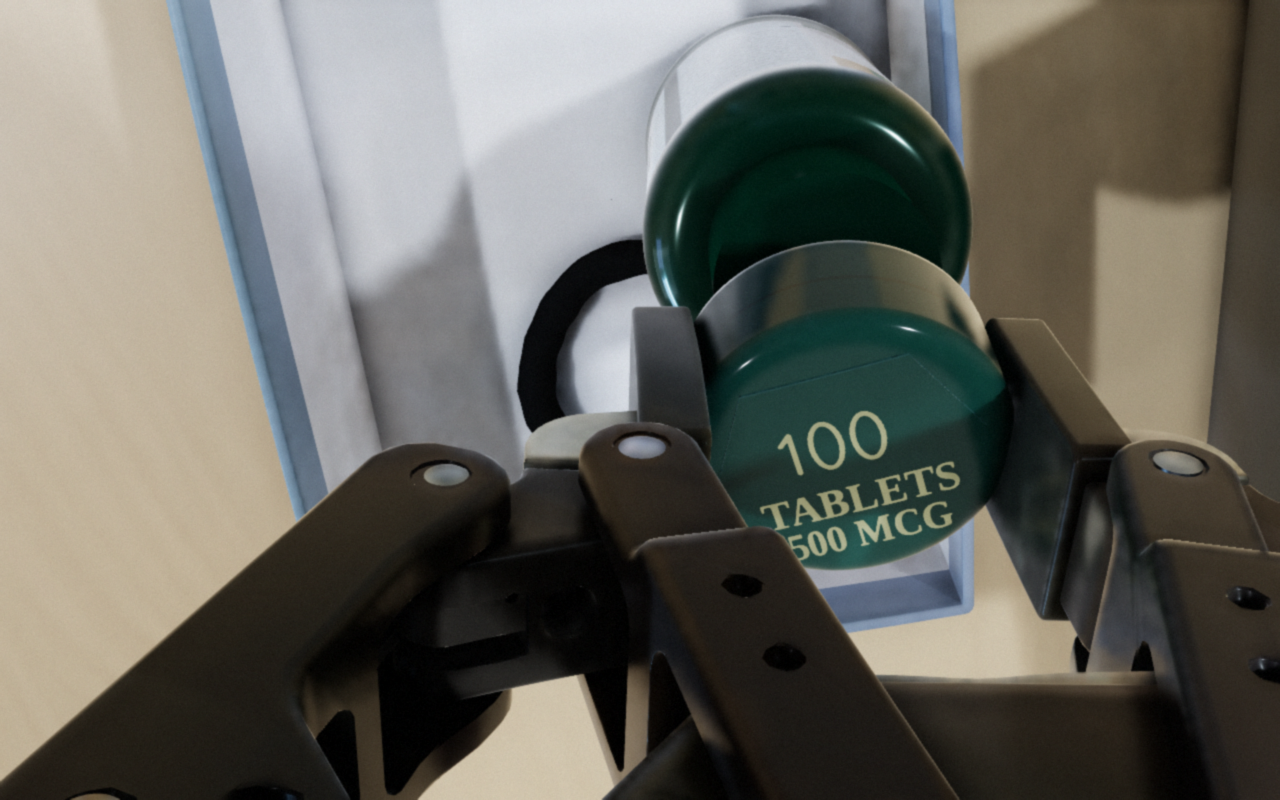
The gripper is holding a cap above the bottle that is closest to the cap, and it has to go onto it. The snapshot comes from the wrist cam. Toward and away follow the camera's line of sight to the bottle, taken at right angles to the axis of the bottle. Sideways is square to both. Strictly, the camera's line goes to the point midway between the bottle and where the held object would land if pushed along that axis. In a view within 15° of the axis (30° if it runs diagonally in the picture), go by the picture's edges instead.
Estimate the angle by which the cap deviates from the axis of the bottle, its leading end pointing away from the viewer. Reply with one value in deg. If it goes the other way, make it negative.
-14
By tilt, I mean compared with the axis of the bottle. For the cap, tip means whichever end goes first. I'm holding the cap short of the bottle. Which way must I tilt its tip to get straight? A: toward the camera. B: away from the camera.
B
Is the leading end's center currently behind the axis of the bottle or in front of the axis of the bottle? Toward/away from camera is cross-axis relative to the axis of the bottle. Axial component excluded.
Behind
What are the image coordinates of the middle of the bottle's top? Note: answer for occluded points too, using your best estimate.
(827, 285)
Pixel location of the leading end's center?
(832, 370)
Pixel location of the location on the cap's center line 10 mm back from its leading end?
(841, 417)
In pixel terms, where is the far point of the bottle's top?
(864, 385)
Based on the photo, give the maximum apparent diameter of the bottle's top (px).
233
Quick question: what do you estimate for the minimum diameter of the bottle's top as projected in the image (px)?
216
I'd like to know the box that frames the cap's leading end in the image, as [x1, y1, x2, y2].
[679, 237, 986, 486]
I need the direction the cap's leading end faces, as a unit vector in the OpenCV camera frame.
[0.00, -0.60, 0.80]
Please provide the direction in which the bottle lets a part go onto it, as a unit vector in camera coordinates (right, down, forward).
[0.01, -0.37, 0.93]
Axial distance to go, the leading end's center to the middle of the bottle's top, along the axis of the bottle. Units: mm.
11.9 mm
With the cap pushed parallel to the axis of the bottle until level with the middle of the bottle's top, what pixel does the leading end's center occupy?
(821, 340)
